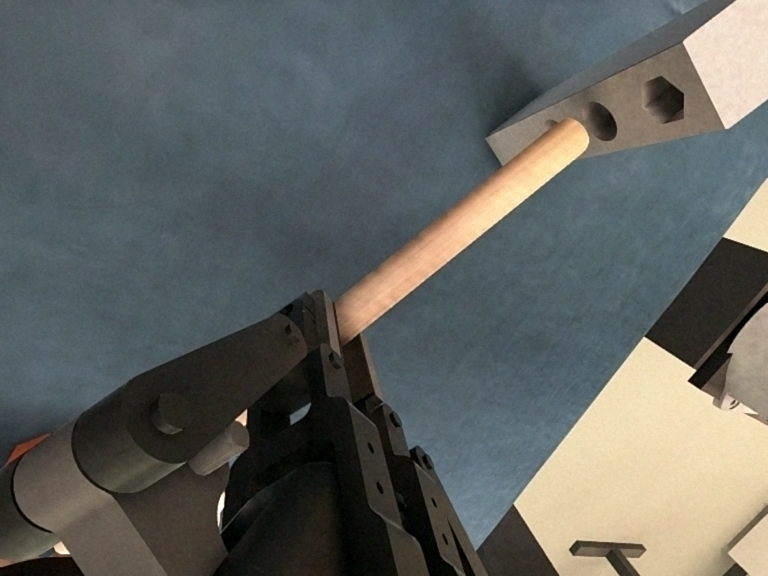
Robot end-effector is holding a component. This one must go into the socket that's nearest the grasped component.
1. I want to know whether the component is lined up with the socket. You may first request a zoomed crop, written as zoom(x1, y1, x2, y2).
zoom(440, 0, 670, 230)
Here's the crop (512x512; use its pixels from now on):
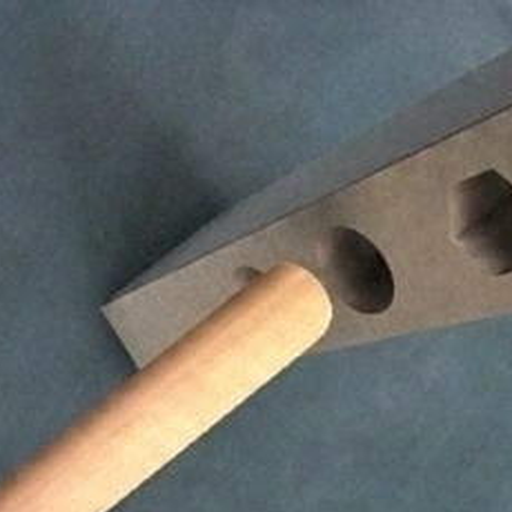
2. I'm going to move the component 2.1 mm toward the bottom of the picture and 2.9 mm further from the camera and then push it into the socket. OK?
Not yet. Swing the component's rear end 3° further from the camera, pivoting on its leading end. Then make that move, and slide it straight in.
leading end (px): (302, 295)
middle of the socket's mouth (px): (354, 271)
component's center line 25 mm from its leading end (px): (189, 387)
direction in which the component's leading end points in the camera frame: [0.78, -0.63, 0.03]
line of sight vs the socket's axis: 59°
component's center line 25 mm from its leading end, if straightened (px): (183, 385)
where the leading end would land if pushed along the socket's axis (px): (355, 255)
